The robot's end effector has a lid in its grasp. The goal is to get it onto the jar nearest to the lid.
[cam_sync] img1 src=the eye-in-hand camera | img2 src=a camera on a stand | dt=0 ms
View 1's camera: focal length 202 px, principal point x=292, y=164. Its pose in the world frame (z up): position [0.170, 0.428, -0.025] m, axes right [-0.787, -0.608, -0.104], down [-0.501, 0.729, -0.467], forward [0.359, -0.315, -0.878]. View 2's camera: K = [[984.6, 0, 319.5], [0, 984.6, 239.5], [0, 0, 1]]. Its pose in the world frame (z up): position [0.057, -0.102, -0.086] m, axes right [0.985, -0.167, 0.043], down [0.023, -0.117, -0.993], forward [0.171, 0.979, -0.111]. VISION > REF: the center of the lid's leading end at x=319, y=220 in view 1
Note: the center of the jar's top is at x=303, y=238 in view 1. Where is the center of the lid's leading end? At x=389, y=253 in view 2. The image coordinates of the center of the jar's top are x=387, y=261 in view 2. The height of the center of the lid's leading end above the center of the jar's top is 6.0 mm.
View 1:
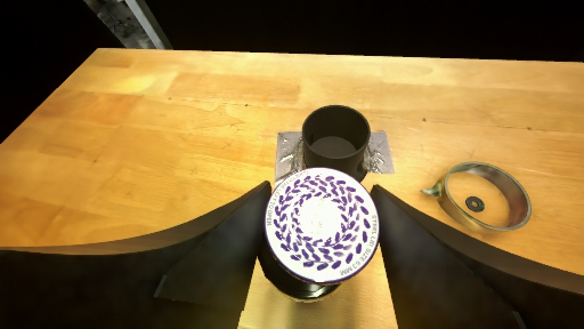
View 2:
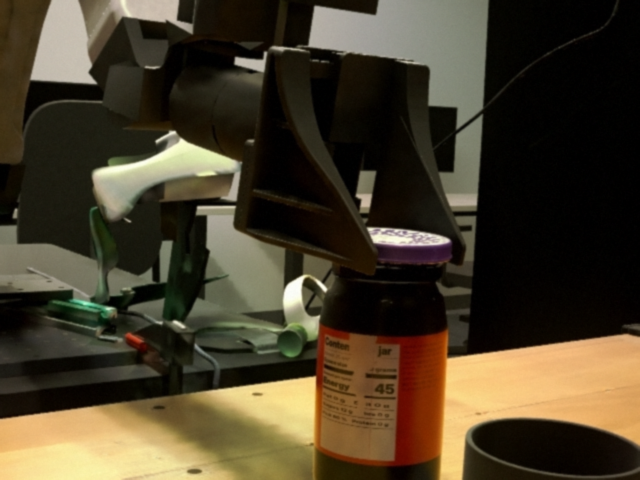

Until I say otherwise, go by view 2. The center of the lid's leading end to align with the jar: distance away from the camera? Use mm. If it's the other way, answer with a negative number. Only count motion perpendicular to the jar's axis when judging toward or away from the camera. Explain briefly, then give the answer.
Leading end at x=389, y=253, jar at x=387, y=261
Gap along the axis ≈ 6.0 mm
Pushed straight on, it lands at x=388, y=264
Its miss has a component of 3.4 px towards the camera
Scale that way ≈ 0.24 px/mm
Offset = 3.4 / 0.24 = 14.2 mm
So: 14.2

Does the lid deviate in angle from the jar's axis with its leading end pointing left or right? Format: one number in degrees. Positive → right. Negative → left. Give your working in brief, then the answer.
Leading end at x=389, y=253
10 mm back along its center line: x=390, y=234
If it were straight, that would be at x=390, y=234
The difference has a component of 0.4 px right
At about 1.89 px/mm, that's 0.4 / 1.89 = 0.2 mm
Its tail end leans asin(0.2 / 10) = 1° that way, so its leading end points left
So: -1
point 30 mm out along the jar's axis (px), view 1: x=299, y=229
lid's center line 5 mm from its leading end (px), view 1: x=319, y=218
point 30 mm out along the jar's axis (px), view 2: x=390, y=206
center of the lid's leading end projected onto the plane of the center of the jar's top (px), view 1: x=319, y=223

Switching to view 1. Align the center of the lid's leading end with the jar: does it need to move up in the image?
no
